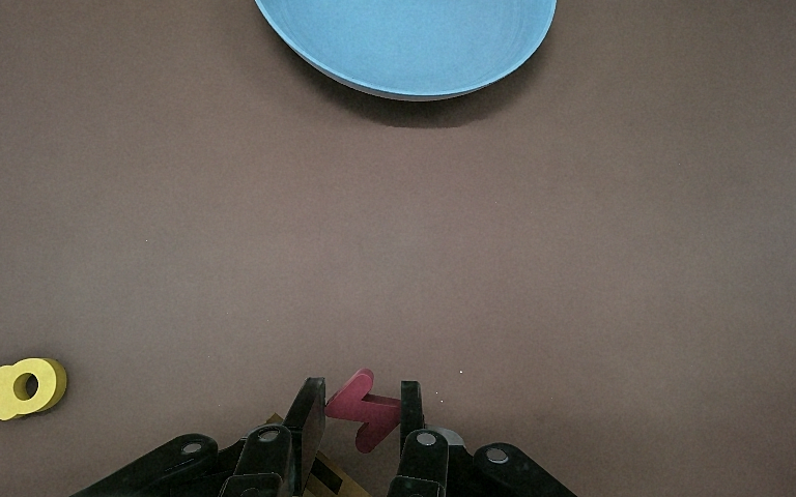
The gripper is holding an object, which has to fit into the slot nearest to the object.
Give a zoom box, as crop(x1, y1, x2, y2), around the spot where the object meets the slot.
crop(240, 337, 400, 497)
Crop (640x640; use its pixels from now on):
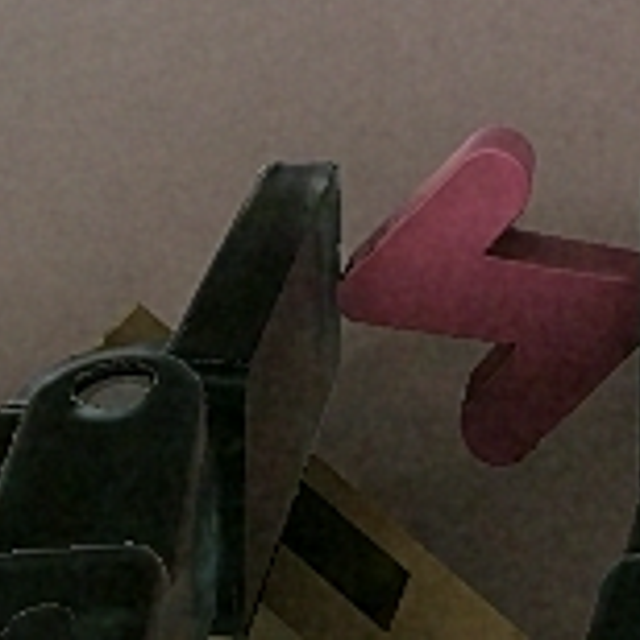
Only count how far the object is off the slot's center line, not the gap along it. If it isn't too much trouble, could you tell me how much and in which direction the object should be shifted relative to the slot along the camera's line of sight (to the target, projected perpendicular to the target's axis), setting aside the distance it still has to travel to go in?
8 mm toward the camera
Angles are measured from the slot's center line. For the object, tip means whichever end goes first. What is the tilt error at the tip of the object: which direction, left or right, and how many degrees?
Left, 5°
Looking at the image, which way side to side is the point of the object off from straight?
Left
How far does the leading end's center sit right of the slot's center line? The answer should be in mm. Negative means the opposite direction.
0
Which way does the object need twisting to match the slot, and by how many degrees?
Clockwise, 3°
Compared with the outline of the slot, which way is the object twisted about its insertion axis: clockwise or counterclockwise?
It's twisted counterclockwise.
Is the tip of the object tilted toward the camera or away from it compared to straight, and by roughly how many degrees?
Toward the camera, 5°
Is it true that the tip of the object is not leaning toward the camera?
No
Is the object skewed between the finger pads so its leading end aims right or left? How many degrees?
left, 44 deg
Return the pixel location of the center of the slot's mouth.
(295,512)
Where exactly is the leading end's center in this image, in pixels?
(415,373)
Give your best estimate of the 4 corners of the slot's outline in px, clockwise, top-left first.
(209,399), (410,573), (387,634), (173,448)
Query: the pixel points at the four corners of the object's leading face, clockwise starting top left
(340,273), (503,435), (495,478), (323,307)
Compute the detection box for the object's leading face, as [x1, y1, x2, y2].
[323, 273, 503, 478]
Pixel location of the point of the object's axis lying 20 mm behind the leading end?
(563,225)
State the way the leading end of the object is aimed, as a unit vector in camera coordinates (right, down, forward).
[-0.70, 0.71, 0.01]
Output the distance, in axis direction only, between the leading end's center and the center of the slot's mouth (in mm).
14 mm
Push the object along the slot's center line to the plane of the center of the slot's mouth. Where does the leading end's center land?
(327,478)
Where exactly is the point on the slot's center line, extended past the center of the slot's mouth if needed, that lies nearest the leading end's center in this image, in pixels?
(387,402)
